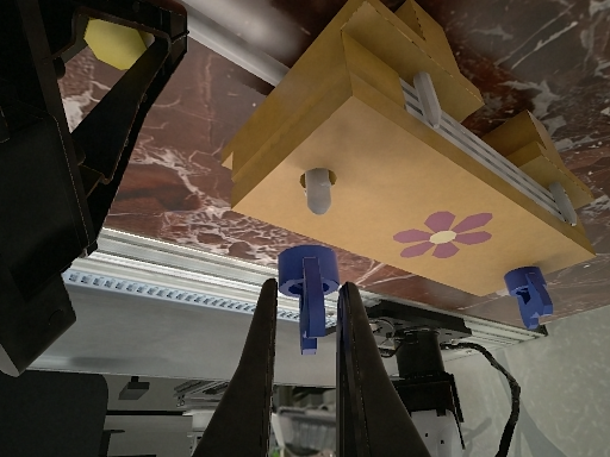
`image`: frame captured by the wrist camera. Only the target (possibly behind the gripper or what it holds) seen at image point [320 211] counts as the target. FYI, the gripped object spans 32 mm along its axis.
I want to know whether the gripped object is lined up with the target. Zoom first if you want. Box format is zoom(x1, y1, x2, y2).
zoom(210, 180, 380, 350)
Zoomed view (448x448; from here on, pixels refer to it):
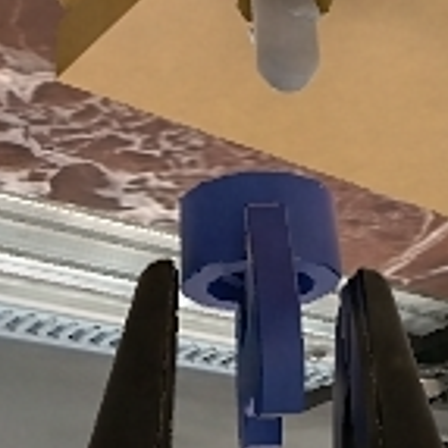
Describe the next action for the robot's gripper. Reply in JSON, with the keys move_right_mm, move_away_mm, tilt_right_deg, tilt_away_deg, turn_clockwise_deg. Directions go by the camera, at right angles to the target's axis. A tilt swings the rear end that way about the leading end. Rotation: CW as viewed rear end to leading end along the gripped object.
{"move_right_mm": 6.0, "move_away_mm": -4.0, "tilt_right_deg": 0, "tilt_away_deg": -3, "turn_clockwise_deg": 0}
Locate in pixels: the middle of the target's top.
[290, 83]
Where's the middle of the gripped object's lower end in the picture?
[256, 201]
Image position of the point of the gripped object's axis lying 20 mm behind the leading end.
[264, 344]
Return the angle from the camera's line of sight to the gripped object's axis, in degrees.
67
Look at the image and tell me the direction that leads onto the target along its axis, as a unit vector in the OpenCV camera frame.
[-0.05, -0.86, 0.51]
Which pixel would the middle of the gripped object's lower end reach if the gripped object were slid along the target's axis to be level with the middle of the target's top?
[249, 101]
